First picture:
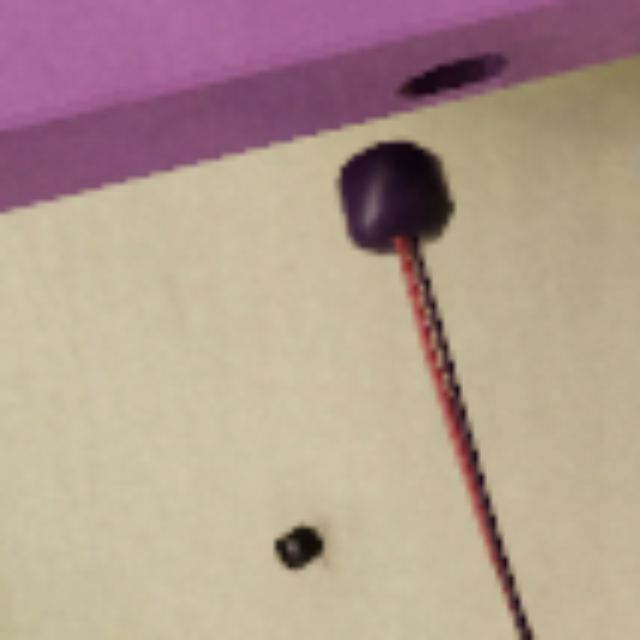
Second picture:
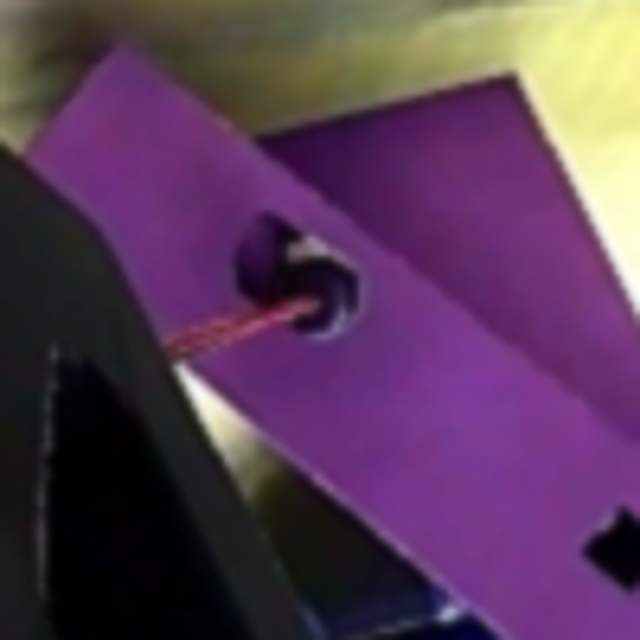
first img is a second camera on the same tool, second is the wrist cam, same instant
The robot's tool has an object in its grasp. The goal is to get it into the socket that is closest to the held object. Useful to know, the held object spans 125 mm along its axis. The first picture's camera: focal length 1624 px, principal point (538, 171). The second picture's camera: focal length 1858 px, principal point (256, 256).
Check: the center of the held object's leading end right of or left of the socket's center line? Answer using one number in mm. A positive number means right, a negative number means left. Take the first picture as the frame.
-6
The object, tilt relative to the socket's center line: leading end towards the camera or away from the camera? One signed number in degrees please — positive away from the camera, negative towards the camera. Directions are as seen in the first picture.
15
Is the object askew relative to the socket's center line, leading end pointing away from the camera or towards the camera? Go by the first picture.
away
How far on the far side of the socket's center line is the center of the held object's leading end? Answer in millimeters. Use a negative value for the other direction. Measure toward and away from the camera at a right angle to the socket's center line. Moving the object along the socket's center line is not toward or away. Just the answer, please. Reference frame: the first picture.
-1
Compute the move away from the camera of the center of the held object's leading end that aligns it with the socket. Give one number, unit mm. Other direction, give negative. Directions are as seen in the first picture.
1
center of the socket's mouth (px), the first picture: (457, 75)
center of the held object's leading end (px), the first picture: (385, 159)
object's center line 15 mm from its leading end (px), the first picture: (461, 391)
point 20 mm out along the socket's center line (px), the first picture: (566, 393)
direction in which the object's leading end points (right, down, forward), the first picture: [-0.31, -0.86, 0.40]
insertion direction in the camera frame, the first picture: [-0.32, -0.93, 0.16]
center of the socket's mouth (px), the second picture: (272, 264)
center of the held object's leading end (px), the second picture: (327, 288)
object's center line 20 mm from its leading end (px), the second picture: (251, 309)
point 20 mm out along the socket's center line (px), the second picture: (216, 208)
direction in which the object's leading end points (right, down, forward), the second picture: [0.28, -0.05, 0.96]
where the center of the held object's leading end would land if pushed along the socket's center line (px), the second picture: (335, 297)
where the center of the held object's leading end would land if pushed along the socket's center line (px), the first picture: (366, 101)
